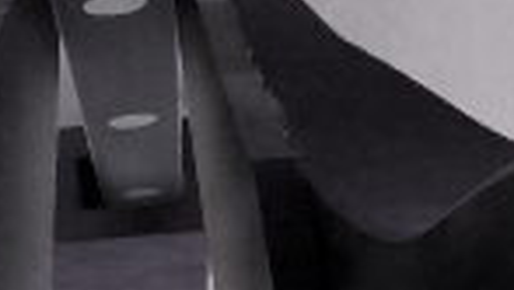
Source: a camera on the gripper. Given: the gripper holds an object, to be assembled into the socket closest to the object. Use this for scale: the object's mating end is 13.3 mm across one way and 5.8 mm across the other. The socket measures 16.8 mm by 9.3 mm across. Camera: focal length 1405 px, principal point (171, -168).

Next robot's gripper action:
Swing the object's tail end 9° to the far side, pivoting on its leading end. Roll it 2° clockwise, as seen from its tail end. Move the object 2.9 mm left and 2.6 mm to the far side. Then push it straight in.

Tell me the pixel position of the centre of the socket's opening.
(124, 179)

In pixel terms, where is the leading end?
(142, 190)

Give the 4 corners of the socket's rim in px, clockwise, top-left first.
(73, 157), (171, 149), (175, 201), (75, 210)

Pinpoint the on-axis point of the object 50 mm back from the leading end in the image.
(132, 115)

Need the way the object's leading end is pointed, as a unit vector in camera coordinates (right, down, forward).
[0.01, 0.43, 0.90]

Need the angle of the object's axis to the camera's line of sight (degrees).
12°

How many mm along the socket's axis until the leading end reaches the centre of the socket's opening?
0.5 mm

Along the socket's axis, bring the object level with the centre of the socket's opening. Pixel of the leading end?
(142, 191)

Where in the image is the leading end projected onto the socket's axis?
(123, 178)

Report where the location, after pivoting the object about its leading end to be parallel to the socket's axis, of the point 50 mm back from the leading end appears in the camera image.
(130, 61)
